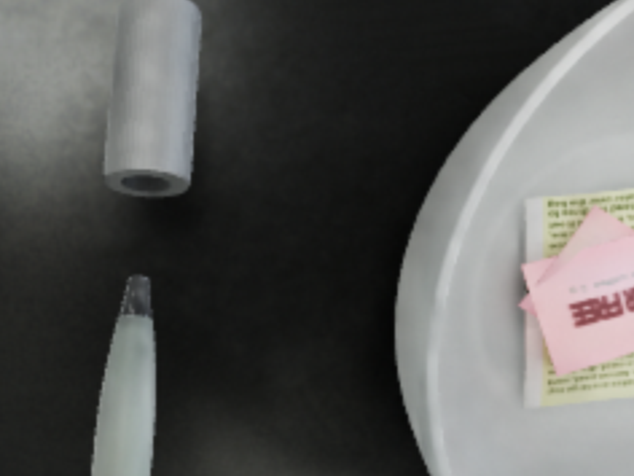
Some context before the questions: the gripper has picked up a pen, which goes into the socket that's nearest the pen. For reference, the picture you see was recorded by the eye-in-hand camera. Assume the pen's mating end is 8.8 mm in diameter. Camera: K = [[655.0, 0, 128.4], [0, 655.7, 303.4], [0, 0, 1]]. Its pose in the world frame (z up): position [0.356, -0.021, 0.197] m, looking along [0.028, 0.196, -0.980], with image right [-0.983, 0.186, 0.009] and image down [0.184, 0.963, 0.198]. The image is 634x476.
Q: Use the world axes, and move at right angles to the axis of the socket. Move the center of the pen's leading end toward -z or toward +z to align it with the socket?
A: -z
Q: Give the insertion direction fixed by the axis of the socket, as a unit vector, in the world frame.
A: [-0.25, -0.91, -0.33]
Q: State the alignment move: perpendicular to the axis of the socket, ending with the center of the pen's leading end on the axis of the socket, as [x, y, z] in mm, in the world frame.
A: [0.3, 1.8, -5.4]
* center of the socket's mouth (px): (146, 183)
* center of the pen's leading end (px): (139, 277)
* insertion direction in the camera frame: [0.08, -0.99, 0.13]
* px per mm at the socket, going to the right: 4.7
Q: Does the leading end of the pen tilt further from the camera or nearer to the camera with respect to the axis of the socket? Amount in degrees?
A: further, 6.1°
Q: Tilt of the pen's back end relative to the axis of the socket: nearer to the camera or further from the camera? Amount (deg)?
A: nearer, 6.1°
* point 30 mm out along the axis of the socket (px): (135, 325)
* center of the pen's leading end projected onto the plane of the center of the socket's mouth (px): (147, 175)
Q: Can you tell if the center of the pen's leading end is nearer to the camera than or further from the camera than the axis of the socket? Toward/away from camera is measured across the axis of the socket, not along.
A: nearer
